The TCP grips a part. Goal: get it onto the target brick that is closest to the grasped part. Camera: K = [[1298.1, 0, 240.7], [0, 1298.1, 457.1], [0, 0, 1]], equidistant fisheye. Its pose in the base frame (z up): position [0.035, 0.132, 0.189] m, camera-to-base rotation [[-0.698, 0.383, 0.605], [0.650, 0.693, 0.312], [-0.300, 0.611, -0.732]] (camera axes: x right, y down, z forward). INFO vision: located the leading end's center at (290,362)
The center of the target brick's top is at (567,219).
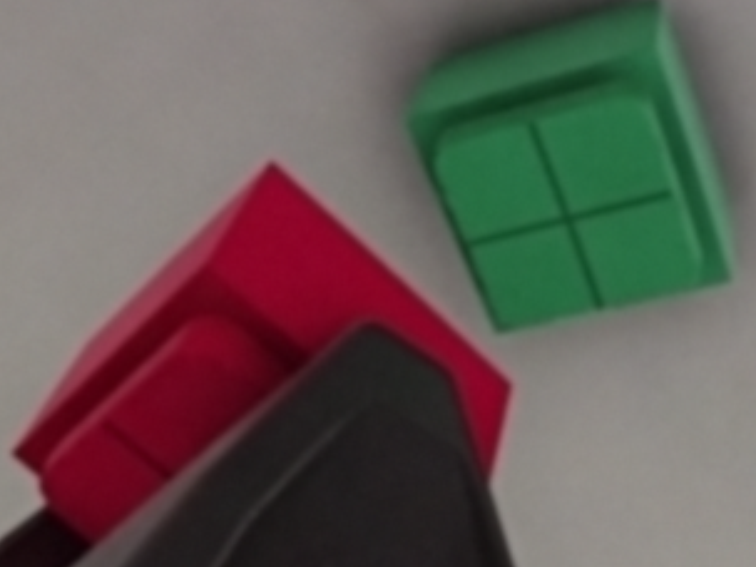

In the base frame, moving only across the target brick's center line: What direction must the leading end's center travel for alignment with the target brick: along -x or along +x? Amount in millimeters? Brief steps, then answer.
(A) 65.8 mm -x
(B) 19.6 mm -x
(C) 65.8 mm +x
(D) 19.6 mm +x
Move right ≈ 23.1 mm, along [-0.58, 0.81, 0.00]
Move to the far side ≈ -7.7 mm, along [0.81, 0.58, 0.00]
x: 23.1 × -0.58 + -7.7 × 0.81 = -19.6 mm
Answer: B

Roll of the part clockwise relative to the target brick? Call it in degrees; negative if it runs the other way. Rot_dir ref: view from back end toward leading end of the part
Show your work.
Across its leading end, its midline runs from (171,257) to (403,462)
Matched to the target brick, that would run from (221,227) to (352,483)
So it's rolled about 24° counterclockwise
Answer: -24

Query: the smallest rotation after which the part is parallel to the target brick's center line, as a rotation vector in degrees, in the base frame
[0, 1, 0]

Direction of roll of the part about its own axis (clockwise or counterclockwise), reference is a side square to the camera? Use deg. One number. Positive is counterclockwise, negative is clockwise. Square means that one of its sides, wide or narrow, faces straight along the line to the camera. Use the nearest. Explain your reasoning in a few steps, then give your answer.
Across its leading end, its midline runs from (171,257) to (403,462)
Square to the camera, that would run from (147,295) to (433,430)
So it's rolled about 20° clockwise
Answer: -20

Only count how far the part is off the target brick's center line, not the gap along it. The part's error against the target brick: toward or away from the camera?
Away

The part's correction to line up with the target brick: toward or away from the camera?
Toward

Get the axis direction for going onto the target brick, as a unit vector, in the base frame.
[0.00, 0.00, -1.00]

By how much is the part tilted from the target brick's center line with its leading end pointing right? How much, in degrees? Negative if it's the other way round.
-1

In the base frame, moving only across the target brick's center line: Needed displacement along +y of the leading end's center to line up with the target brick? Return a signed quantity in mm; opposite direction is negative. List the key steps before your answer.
Move right ≈ 23.1 mm, along [-0.58, 0.81, 0.00]
Move to the far side ≈ -7.7 mm, along [0.81, 0.58, 0.00]
y: 23.1 × 0.81 + -7.7 × 0.58 = 14.2 mm
Answer: +14.2

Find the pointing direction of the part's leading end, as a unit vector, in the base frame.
[0.01, 0.00, -1.00]
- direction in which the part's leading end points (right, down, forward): [0.29, -0.61, 0.74]
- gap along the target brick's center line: 33.6 mm
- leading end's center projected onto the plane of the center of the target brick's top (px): (365,207)
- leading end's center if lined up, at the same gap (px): (534,382)
